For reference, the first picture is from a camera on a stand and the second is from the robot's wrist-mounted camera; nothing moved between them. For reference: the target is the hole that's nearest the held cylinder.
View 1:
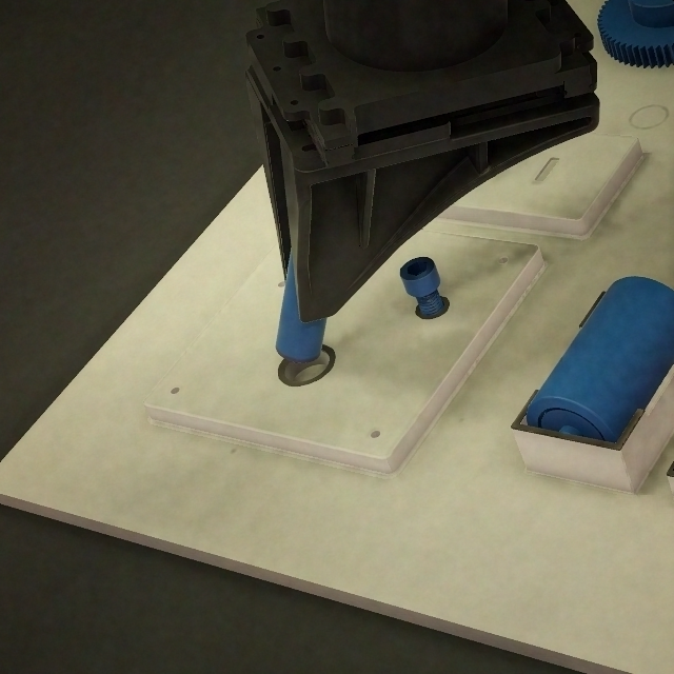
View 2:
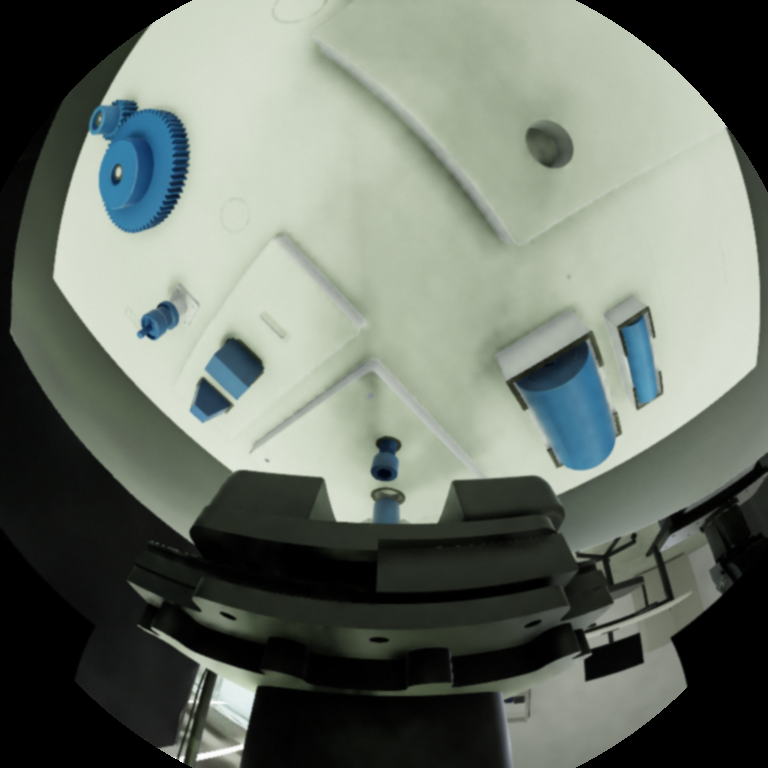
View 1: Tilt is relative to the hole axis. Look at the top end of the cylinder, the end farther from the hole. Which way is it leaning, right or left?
Right

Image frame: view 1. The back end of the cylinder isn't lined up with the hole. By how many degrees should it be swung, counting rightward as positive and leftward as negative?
-26°
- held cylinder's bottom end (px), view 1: (298, 349)
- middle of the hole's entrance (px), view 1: (306, 364)
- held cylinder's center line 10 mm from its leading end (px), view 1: (301, 327)
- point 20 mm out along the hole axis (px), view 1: (287, 323)
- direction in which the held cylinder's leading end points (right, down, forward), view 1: [-0.15, 0.78, 0.61]
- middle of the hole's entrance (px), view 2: (388, 497)
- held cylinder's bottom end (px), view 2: (386, 507)
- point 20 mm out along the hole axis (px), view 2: (384, 524)
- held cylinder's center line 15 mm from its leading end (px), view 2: (386, 521)
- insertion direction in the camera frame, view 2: [0.13, -0.57, 0.81]
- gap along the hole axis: 7.6 mm
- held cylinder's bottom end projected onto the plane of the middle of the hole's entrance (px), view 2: (387, 497)
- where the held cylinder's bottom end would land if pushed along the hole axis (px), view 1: (305, 365)
